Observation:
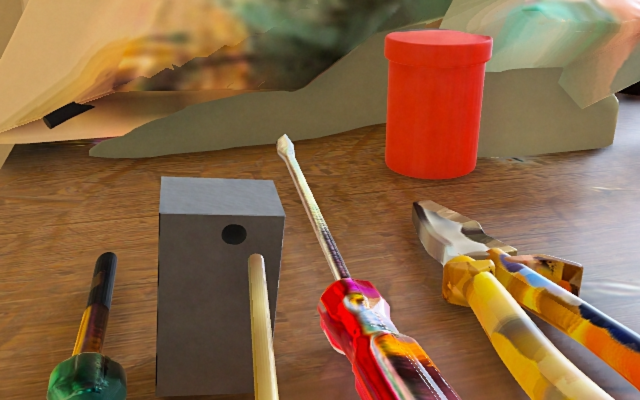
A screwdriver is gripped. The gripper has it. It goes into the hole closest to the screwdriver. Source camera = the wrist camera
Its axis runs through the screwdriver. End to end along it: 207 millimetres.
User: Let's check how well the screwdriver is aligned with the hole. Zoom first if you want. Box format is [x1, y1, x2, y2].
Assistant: [190, 190, 320, 320]
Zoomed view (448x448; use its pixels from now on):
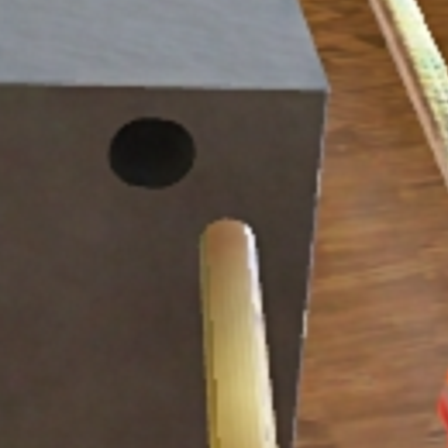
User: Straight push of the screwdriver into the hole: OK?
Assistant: No. Swing the screwdriver's tail end 6° to the right and 5° further from the camera, pivoting on its leading end. Move the screwdriver 0.005 m to the left and 0.002 m further from the camera. Then slide it straight in.
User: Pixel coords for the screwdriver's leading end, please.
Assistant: [227, 242]
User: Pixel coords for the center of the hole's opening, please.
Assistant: [152, 153]
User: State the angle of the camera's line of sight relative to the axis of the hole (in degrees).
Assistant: 26°
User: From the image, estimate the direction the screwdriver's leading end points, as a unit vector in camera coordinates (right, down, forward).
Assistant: [-0.07, -0.33, 0.94]
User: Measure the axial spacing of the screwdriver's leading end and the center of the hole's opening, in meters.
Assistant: 0.023 m
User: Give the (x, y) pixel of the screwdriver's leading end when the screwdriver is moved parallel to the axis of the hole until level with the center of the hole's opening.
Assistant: [200, 123]
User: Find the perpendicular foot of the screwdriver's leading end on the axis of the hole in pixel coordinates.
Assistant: [173, 274]
